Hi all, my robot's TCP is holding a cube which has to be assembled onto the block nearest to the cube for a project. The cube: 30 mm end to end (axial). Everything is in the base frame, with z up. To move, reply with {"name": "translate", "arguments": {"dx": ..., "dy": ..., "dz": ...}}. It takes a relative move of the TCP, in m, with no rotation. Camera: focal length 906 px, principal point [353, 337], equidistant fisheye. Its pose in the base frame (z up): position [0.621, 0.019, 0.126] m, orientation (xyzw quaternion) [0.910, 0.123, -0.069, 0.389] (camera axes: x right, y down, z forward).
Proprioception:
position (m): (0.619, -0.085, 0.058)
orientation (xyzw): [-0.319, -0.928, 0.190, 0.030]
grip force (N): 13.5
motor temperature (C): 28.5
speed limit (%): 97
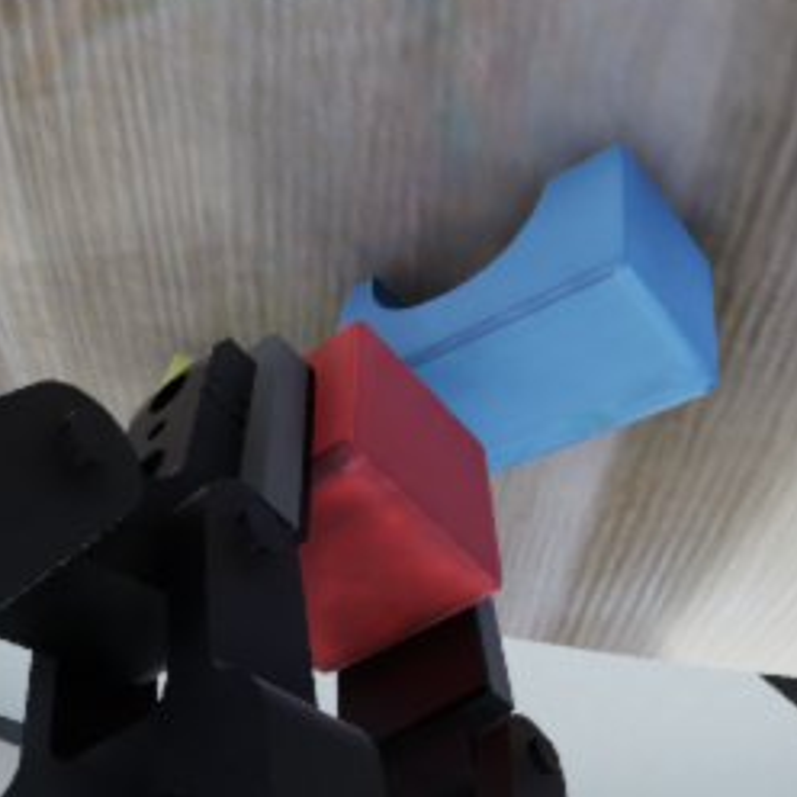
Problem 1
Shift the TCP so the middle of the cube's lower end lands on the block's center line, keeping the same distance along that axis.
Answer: {"name": "translate", "arguments": {"dx": 0.023, "dy": 0.000, "dz": 0.000}}
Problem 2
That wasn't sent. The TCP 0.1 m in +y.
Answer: {"name": "translate", "arguments": {"dx": 0.000, "dy": 0.100, "dz": 0.000}}
